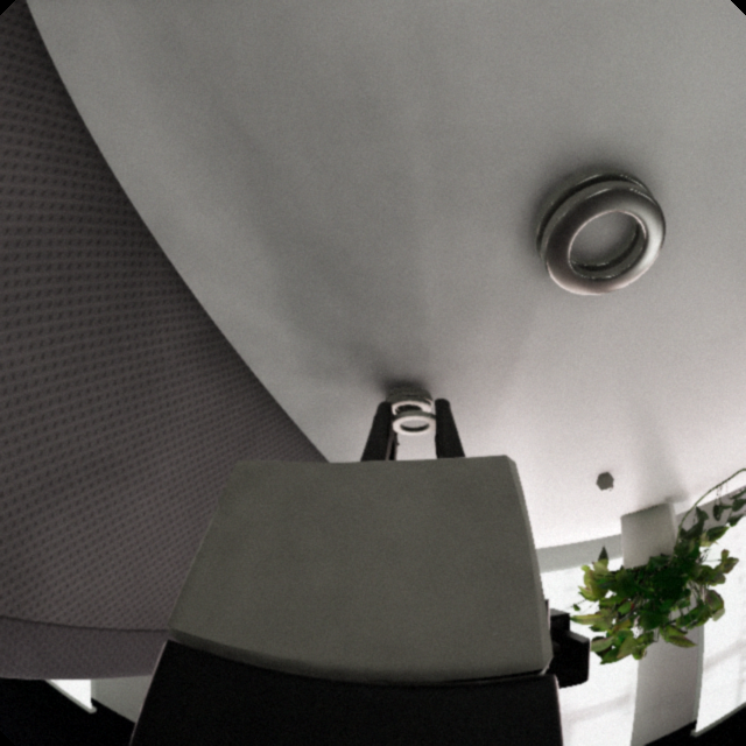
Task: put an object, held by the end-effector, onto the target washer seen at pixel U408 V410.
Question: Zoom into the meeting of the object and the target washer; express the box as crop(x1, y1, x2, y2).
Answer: crop(360, 330, 490, 460)
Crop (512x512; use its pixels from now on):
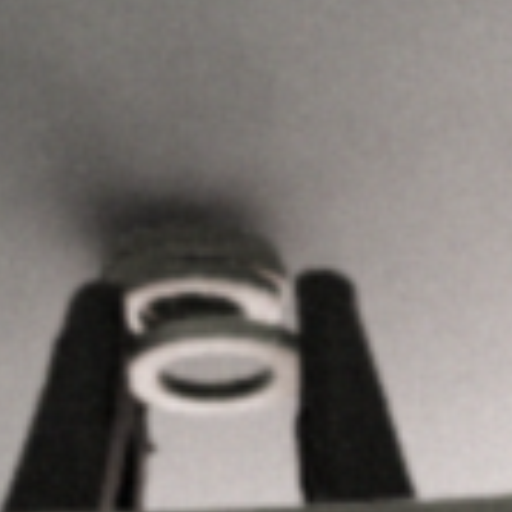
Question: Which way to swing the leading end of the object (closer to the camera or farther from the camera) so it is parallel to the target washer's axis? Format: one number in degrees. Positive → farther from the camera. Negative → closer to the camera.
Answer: -1
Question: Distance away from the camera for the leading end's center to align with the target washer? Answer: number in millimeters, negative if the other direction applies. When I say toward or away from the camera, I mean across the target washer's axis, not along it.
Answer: +7.6
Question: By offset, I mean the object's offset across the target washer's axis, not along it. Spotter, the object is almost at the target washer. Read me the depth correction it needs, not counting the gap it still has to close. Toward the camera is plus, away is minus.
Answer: -7.6 mm
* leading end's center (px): [213, 359]
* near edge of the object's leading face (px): [213, 315]
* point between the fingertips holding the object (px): [213, 303]
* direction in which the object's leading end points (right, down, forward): [0.04, -0.85, 0.53]
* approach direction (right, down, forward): [0.03, -0.85, 0.53]
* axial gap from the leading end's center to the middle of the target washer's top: 8.3 mm
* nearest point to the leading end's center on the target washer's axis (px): [192, 389]
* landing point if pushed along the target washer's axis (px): [211, 285]
